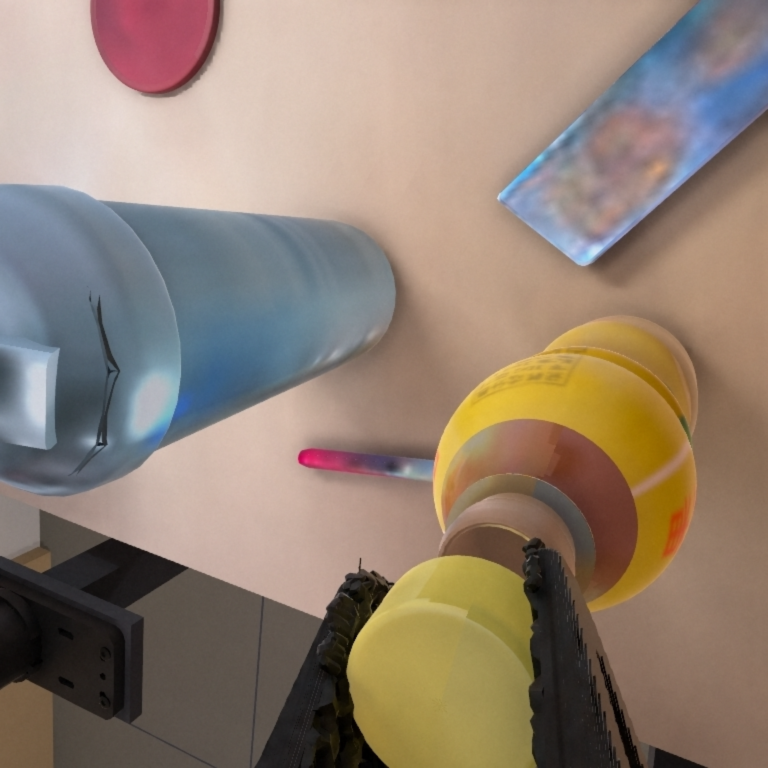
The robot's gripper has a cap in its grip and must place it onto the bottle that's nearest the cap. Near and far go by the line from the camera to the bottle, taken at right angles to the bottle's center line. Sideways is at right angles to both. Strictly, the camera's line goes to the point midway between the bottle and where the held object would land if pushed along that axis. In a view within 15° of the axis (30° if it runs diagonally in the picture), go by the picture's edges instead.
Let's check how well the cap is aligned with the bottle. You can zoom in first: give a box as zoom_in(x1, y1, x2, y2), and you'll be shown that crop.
zoom_in(350, 440, 670, 760)
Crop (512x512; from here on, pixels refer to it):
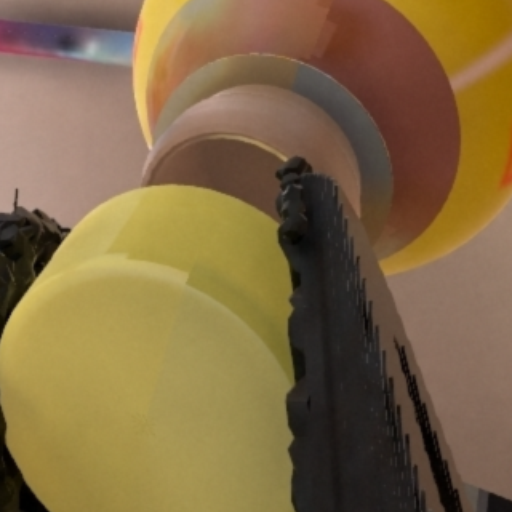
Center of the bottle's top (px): (233, 223)
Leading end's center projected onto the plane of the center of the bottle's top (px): (257, 218)
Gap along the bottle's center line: 25.7 mm
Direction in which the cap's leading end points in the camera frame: [0.36, -0.14, 0.92]
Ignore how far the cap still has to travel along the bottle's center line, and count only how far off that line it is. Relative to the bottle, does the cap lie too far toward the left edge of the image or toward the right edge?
It lies too far toward the right edge.
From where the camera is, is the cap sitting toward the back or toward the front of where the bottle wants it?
front
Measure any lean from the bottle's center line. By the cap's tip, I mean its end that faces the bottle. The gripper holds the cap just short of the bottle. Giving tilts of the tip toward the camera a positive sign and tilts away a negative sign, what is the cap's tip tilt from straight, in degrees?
-4°
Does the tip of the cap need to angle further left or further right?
Further right
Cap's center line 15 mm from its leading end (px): (150, 412)
